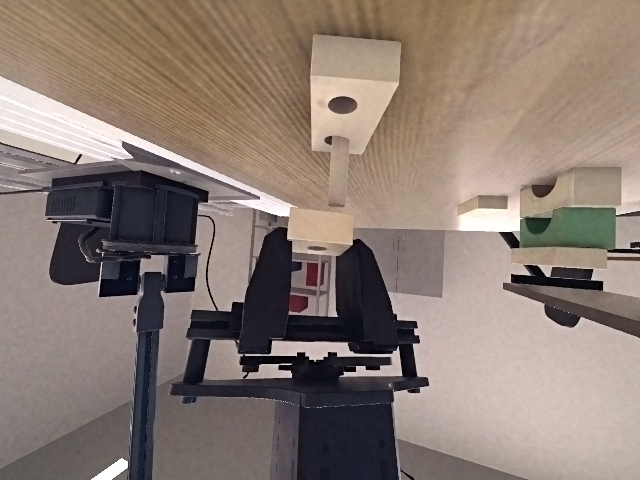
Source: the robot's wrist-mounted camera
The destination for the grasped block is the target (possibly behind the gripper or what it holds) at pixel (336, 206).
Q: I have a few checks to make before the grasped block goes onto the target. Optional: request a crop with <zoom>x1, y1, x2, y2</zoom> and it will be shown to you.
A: <zoom>240, 180, 350, 290</zoom>
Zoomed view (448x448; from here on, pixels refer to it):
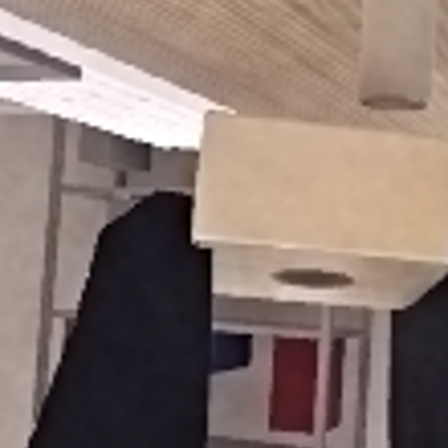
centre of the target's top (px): (394, 105)
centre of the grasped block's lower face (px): (319, 163)
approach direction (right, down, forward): [0.06, -1.00, 0.04]
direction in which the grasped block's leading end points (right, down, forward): [0.06, -0.97, 0.25]
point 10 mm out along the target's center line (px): (389, 185)
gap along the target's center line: 7.6 mm
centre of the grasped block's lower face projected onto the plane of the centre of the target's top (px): (323, 104)
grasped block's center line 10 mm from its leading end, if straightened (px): (314, 242)
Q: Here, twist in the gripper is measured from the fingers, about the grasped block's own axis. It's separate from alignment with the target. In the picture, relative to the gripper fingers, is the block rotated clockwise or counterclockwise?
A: It's rotated counterclockwise.
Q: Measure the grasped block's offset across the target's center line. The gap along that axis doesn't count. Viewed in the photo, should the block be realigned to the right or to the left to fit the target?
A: Right
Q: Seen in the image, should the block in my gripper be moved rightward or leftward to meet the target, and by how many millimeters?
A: Rightward, 8.9 mm
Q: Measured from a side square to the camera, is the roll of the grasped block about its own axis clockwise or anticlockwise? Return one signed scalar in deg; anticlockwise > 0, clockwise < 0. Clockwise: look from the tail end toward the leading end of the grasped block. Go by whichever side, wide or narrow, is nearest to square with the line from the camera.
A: -6
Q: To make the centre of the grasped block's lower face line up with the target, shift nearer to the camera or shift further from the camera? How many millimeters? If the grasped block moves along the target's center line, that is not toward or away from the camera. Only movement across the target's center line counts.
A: Can't tell exactly from this view: probably between 12.0 mm nearer and 0.0 mm. A closer look or another angle would help.
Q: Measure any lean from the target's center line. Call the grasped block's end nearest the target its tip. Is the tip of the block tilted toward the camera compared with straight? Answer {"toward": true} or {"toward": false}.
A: {"toward": false}
